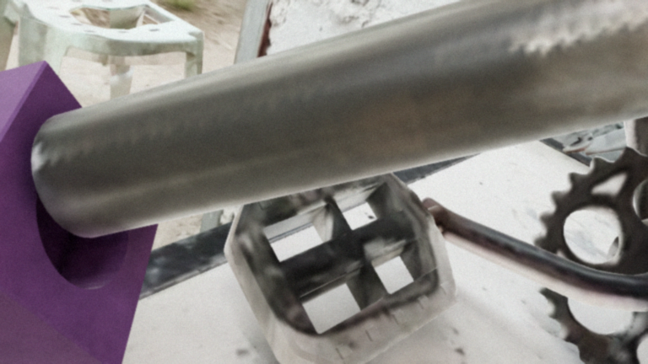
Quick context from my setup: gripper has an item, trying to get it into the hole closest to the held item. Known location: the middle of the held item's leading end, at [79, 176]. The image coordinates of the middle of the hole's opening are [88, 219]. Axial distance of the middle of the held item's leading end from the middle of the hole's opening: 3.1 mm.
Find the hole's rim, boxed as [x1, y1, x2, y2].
[36, 150, 128, 288]
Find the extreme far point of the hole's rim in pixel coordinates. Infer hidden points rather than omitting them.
[125, 209]
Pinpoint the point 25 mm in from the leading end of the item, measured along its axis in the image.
[181, 150]
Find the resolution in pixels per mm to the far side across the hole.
2.8
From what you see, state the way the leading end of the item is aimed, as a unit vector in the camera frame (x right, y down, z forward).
[-0.95, 0.21, 0.22]
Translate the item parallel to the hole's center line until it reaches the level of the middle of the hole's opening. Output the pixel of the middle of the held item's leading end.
[66, 178]
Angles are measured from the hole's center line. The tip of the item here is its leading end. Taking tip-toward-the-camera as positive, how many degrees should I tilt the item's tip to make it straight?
2 degrees
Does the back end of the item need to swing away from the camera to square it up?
Yes
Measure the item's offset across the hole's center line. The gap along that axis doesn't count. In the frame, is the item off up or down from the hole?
up
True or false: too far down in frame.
False
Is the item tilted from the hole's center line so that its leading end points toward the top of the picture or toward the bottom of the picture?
Down
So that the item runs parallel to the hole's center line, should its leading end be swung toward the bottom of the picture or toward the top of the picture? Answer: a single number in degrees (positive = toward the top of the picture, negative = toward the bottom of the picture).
2
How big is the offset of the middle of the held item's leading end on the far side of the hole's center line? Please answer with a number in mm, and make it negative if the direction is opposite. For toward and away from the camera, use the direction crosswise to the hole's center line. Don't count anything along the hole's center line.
-4.1
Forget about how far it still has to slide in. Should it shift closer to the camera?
No
